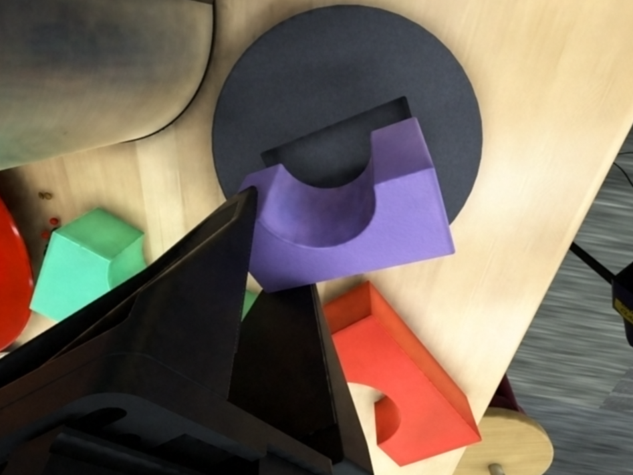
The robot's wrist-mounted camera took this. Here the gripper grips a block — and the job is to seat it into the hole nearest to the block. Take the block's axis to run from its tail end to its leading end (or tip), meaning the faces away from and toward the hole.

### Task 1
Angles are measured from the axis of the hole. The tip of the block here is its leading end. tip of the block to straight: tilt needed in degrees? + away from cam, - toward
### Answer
+14°

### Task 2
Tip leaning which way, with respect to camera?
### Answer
Toward the camera.
